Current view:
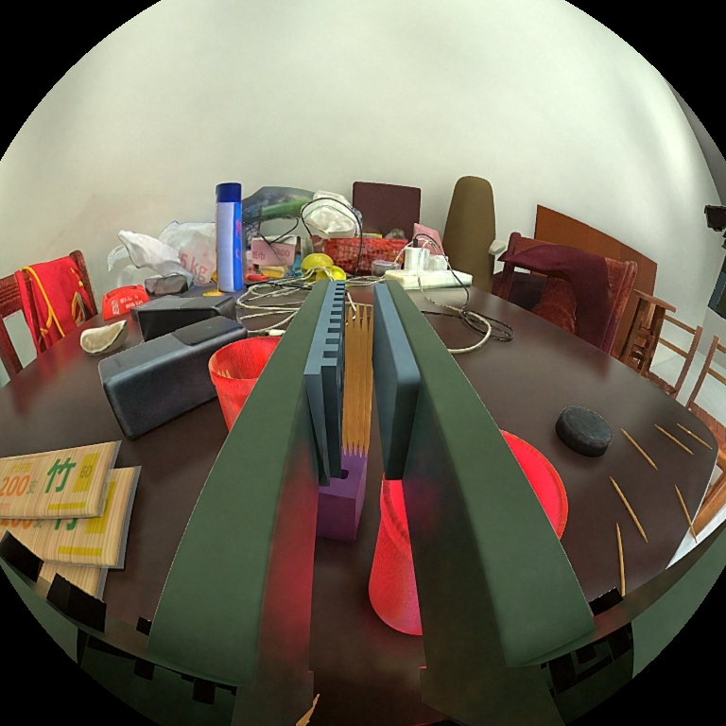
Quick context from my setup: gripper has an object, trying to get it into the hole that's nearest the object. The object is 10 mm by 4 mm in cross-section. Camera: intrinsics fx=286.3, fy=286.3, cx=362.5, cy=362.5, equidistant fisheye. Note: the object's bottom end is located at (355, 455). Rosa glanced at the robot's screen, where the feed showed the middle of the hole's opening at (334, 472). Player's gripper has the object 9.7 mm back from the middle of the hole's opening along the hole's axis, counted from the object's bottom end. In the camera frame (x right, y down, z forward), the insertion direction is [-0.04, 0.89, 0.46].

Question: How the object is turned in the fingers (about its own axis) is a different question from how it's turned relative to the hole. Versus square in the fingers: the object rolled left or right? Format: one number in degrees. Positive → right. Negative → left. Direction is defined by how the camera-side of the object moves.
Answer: -6
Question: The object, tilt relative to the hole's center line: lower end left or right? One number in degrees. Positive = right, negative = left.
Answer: 1
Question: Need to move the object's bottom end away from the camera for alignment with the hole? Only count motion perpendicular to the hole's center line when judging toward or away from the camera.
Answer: No
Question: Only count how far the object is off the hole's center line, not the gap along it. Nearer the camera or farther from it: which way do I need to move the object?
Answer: Nearer the camera.
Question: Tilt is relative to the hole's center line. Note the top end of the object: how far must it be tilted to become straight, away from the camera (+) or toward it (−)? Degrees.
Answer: 4°
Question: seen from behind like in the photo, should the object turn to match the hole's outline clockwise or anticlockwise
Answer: clockwise
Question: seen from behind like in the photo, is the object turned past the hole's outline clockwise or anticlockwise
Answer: anticlockwise
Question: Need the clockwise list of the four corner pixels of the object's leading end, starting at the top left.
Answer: (345, 451), (367, 453), (366, 458), (344, 456)
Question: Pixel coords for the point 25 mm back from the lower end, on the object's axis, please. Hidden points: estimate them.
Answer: (356, 407)
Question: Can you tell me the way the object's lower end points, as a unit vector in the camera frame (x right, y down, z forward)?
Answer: [-0.02, 0.86, 0.52]
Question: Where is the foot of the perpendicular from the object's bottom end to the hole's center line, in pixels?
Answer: (333, 456)
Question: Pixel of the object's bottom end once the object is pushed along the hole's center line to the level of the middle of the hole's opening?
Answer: (355, 471)
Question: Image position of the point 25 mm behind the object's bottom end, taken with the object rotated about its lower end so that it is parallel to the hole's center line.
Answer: (357, 404)
